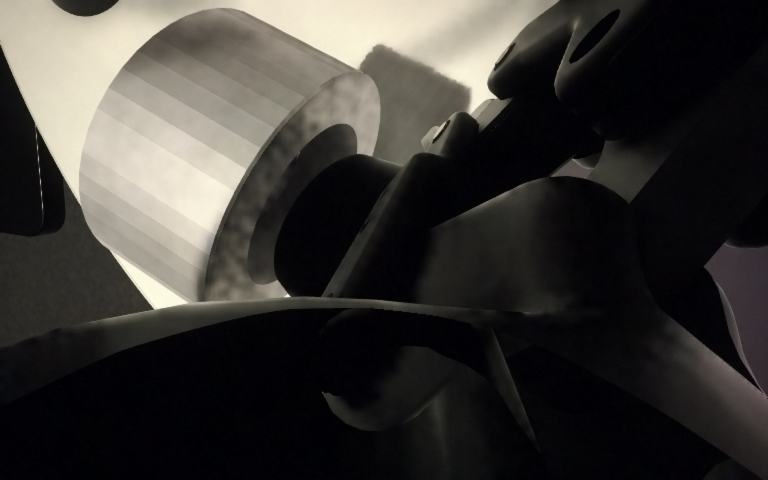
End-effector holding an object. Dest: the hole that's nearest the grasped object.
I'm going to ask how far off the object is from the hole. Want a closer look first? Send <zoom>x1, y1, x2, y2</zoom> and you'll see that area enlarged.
<zoom>130, 60, 420, 350</zoom>
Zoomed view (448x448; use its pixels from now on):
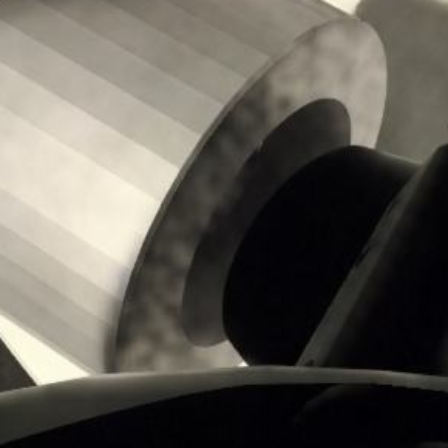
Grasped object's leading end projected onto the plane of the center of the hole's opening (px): (267, 227)
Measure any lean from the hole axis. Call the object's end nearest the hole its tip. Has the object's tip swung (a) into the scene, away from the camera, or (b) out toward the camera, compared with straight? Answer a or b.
a
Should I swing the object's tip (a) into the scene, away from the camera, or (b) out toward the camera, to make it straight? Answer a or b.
b
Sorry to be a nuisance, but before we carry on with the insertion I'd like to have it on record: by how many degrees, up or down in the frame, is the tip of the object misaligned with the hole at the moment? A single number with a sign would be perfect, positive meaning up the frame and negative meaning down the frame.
+3°
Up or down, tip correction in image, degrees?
Down 3°
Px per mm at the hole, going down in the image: 4.9
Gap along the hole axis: 0.010 m
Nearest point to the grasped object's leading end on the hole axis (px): (314, 250)
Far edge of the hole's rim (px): (310, 248)
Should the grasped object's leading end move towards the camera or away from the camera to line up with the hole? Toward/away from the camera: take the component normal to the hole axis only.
Away
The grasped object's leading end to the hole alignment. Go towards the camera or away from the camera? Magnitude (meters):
0.003 m away
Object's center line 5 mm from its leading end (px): (326, 263)
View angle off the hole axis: 70°
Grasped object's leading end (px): (307, 251)
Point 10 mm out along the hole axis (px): (314, 250)
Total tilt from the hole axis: 11°
